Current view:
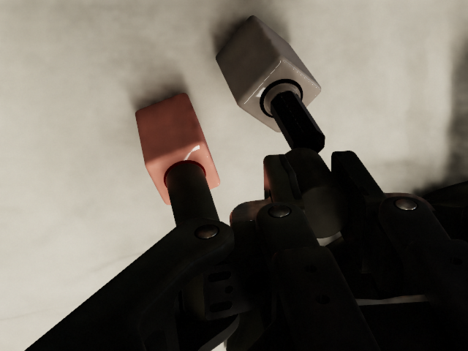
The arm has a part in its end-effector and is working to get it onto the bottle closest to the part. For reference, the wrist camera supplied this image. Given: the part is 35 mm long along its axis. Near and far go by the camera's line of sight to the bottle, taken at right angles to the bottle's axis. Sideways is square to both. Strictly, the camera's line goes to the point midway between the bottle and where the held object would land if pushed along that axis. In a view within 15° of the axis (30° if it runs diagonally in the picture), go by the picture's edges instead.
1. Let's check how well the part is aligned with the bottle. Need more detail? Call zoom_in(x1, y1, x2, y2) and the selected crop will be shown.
zoom_in(220, 60, 440, 280)
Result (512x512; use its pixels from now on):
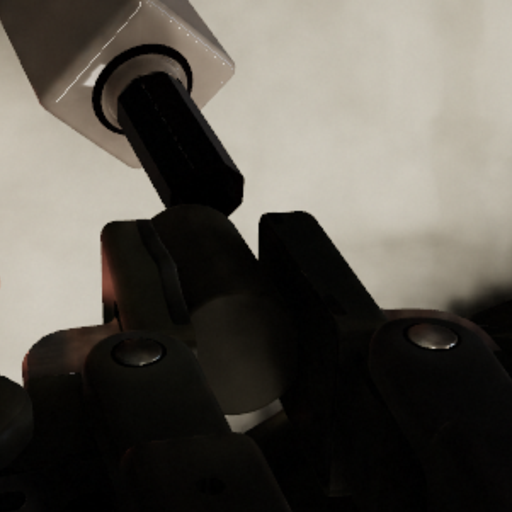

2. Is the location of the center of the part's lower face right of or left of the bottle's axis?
left

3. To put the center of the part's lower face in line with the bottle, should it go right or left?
right

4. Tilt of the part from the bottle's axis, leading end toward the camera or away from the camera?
away

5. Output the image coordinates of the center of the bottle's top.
(207, 197)

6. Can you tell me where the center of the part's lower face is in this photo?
(186, 258)

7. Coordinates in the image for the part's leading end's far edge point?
(213, 303)

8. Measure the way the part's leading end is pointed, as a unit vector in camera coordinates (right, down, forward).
[-0.06, -0.35, 0.94]

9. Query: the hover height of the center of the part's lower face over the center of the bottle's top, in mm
11.7 mm

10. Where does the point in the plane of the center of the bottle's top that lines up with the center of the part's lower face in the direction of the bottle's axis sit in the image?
(161, 211)
